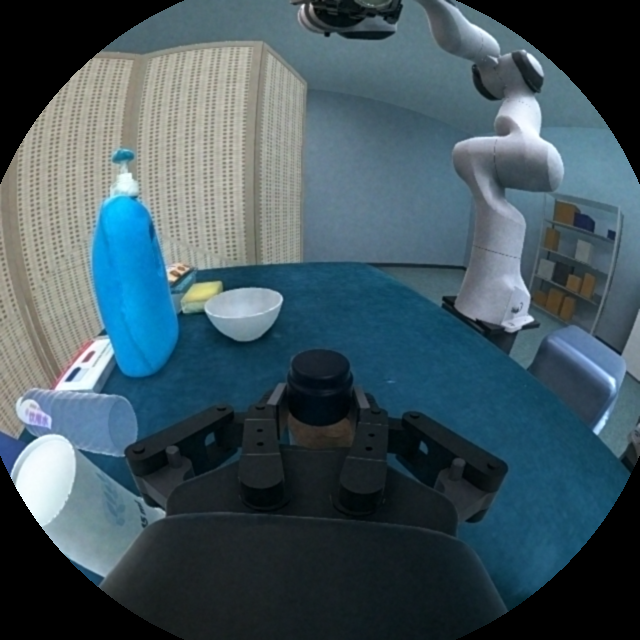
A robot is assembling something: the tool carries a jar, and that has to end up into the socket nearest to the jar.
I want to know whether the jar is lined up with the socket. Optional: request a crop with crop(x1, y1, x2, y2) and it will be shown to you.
crop(220, 320, 400, 500)
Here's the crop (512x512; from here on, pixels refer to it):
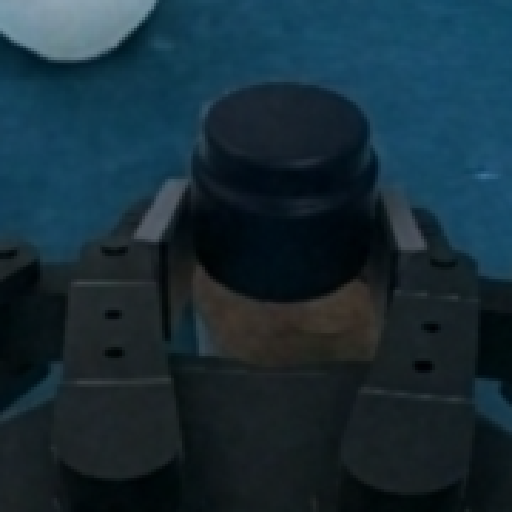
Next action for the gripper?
Swing the jar's rear end 7° toward the viewer, pivoting on its lower end. Shift the jar 11.1 mm to the right and 20.6 mm away from the viewer. Then push it straight in.
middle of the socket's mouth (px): [324, 275]
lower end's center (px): [281, 247]
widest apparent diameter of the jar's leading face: 173 px
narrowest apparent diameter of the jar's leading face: 109 px
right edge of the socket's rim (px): [396, 278]
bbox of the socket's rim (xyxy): [251, 225, 396, 332]
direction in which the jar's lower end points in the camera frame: [-0.03, 0.94, 0.33]
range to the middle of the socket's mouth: 19.7 cm
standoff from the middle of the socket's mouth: 32.8 mm
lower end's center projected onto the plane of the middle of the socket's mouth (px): [279, 330]
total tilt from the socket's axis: 7°
